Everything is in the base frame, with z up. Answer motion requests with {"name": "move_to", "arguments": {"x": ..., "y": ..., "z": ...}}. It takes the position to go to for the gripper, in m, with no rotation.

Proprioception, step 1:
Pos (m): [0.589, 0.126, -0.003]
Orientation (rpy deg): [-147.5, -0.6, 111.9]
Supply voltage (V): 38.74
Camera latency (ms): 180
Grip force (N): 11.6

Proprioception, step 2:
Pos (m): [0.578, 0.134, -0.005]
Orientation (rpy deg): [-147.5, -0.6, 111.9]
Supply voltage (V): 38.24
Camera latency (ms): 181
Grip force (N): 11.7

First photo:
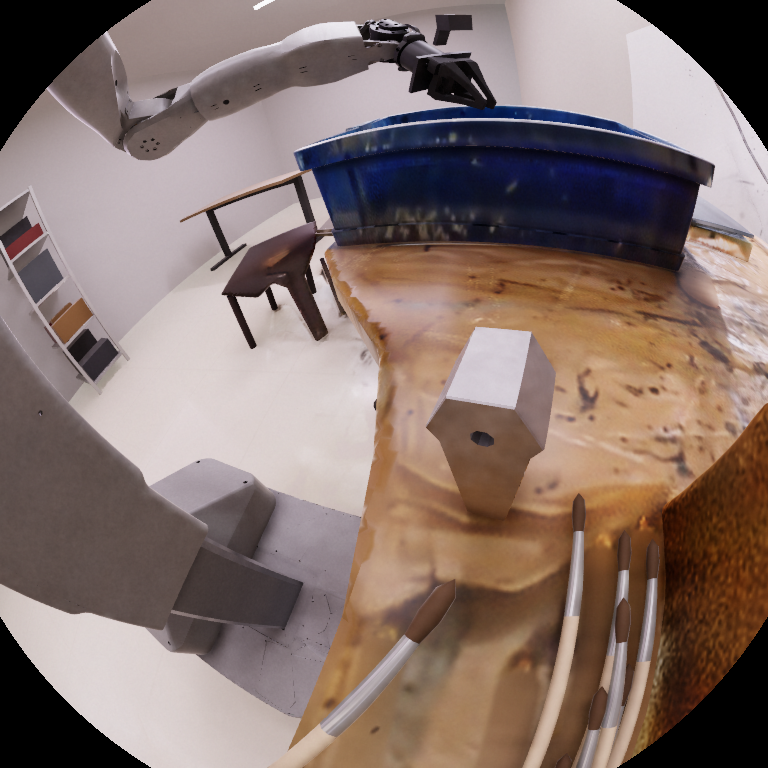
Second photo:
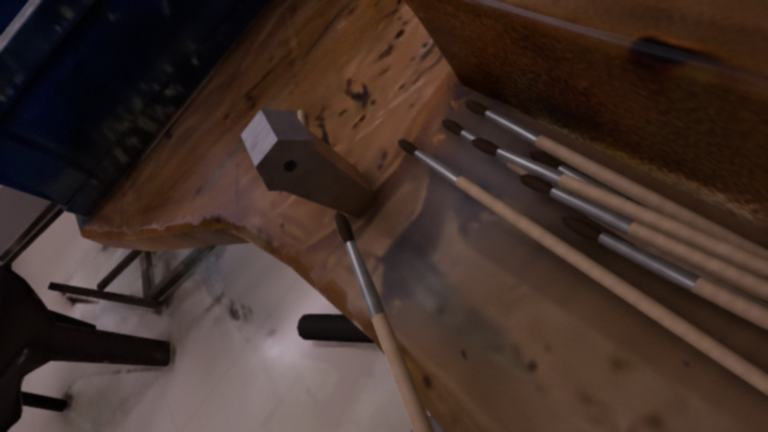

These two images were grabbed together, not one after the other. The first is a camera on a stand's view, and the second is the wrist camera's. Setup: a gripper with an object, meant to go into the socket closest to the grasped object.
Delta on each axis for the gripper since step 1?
[-0.011, 0.008, -0.002]

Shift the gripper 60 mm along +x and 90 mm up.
{"name": "move_to", "arguments": {"x": 0.638, "y": 0.134, "z": 0.085}}
